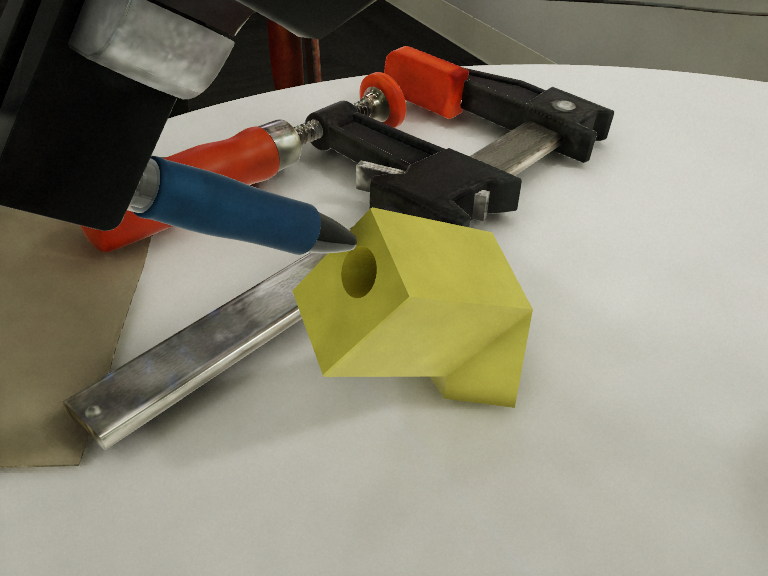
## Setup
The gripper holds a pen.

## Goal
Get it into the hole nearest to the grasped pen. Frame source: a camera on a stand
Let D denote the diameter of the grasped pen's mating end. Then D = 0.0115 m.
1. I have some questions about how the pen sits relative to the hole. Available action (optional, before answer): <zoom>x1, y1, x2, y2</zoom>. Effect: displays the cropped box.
<zoom>190, 110, 410, 330</zoom>
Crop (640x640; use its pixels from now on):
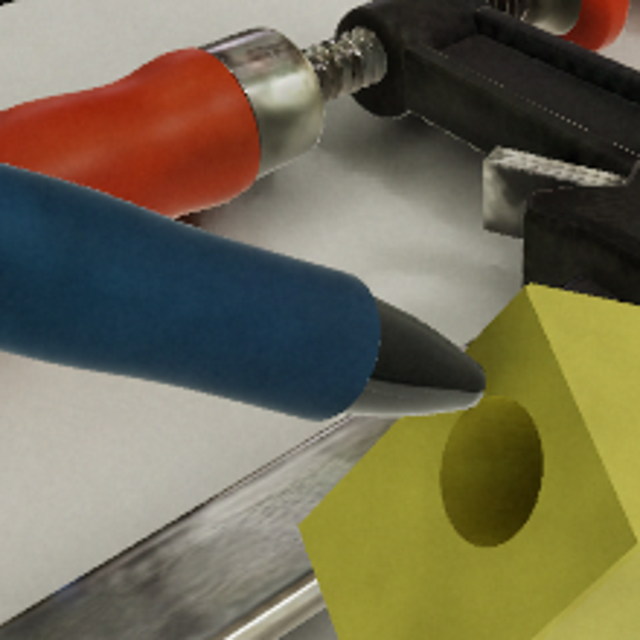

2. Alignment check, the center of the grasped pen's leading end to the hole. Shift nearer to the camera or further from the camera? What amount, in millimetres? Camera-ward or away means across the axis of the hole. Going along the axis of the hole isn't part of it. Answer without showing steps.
2.9 mm nearer

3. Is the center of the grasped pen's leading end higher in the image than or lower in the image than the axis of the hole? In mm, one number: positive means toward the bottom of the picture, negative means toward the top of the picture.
-6.5

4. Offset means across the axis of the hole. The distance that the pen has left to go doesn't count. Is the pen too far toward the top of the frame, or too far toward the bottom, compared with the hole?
Too far toward the top

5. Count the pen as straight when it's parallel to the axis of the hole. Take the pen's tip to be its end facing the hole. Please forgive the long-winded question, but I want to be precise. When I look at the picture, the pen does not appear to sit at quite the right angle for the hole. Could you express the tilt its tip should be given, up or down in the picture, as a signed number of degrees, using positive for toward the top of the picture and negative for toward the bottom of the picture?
+4°

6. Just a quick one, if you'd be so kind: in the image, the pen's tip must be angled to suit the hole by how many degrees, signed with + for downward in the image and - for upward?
-4°

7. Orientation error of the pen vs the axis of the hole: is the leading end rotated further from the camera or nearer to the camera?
Further

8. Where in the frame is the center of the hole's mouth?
(490, 471)

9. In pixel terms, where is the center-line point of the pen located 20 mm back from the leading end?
(283, 334)

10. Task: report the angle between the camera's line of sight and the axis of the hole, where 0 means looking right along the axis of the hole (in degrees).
48

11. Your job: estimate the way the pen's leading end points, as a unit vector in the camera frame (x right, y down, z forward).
[0.65, 0.15, 0.74]

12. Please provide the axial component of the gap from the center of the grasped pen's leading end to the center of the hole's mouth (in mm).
0.9

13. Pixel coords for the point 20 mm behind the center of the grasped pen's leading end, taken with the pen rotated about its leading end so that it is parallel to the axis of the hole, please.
(267, 353)

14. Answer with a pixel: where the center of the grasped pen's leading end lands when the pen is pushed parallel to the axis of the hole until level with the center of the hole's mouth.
(478, 386)
